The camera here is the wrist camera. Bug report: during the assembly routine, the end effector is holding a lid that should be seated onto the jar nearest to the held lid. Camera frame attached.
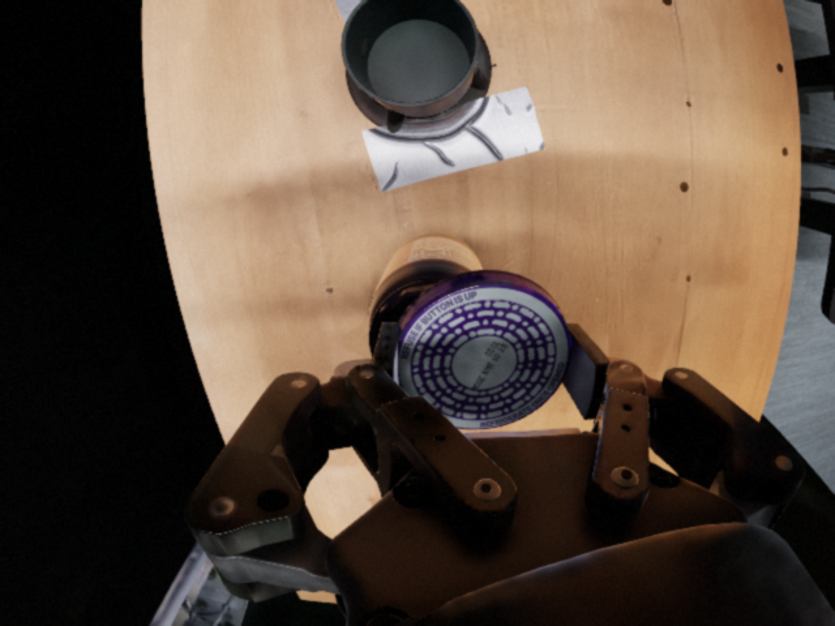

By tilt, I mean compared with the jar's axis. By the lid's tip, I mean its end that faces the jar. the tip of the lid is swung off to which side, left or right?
left
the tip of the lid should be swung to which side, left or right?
right
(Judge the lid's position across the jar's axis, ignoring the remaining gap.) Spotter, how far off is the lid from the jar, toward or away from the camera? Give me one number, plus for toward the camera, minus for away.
+13.8 mm
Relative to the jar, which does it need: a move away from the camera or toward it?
away
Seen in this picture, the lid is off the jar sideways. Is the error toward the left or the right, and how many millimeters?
Toward the right, 20.6 mm
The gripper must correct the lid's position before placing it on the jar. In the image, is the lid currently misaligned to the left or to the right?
To the right
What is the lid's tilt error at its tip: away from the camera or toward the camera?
The tip is off by 9° toward the camera.
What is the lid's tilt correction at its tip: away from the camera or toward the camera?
The tip needs 9° away from the camera.
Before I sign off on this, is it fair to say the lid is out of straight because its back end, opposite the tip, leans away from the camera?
Yes
